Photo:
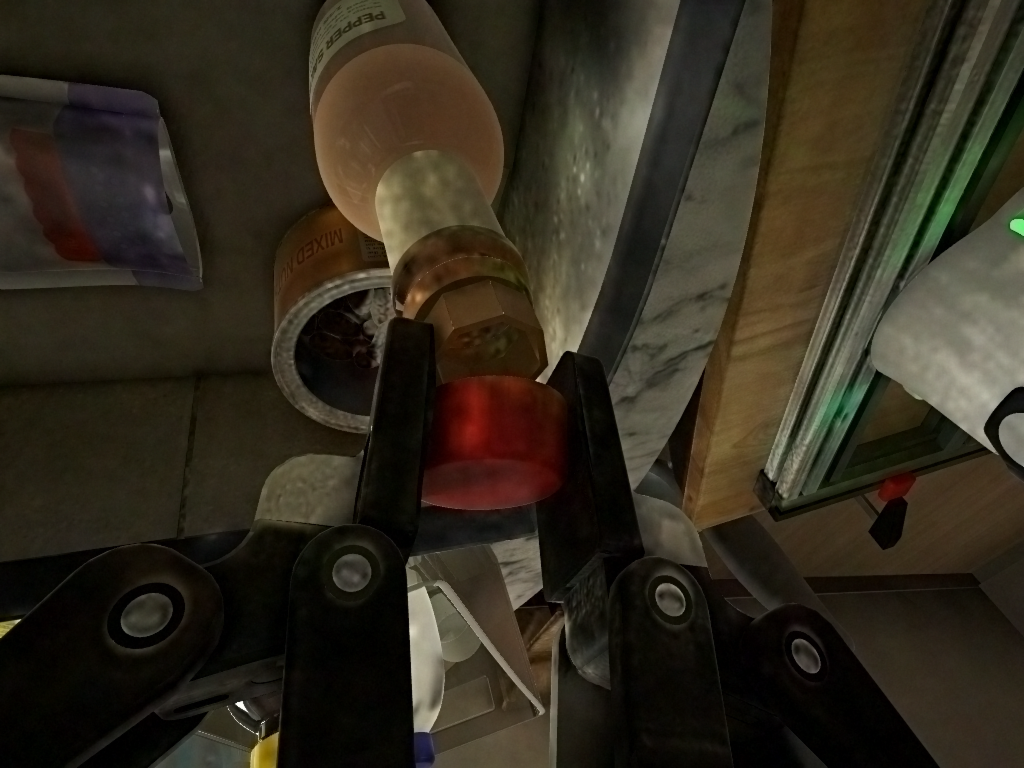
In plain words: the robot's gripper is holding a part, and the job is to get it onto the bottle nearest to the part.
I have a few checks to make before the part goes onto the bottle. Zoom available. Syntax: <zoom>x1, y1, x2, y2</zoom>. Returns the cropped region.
<zoom>360, 230, 640, 510</zoom>
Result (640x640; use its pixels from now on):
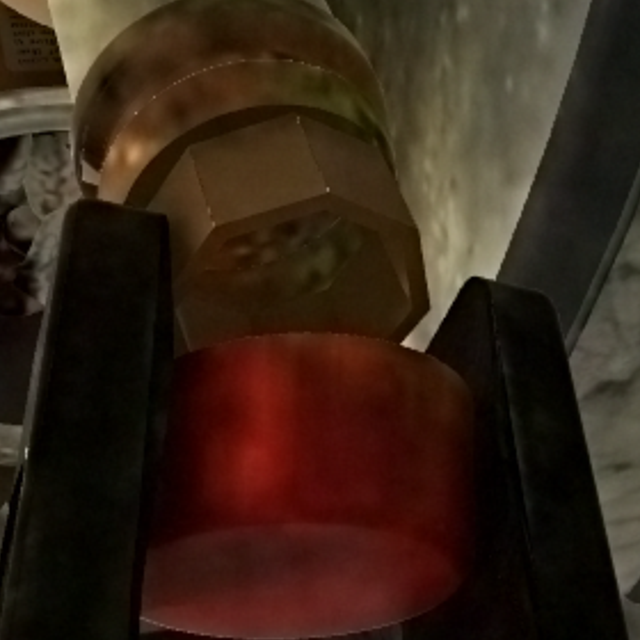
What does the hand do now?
Tilt the part's back end 16° to the right and 11° nearer to the camera, pivoting on its leading end. Move the part 0.003 m to the right and 0.005 m nearer to the camera. Then slide it straight on.
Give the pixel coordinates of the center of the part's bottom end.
(296, 417)
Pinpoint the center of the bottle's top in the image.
(299, 309)
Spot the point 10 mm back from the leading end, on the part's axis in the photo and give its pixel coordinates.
(297, 543)
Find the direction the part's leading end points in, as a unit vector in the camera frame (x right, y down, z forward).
[-0.03, -0.85, 0.52]
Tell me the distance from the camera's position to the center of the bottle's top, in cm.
9.8 cm
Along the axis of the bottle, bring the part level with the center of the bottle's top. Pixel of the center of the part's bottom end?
(280, 369)
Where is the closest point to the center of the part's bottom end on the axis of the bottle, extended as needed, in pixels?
(316, 356)
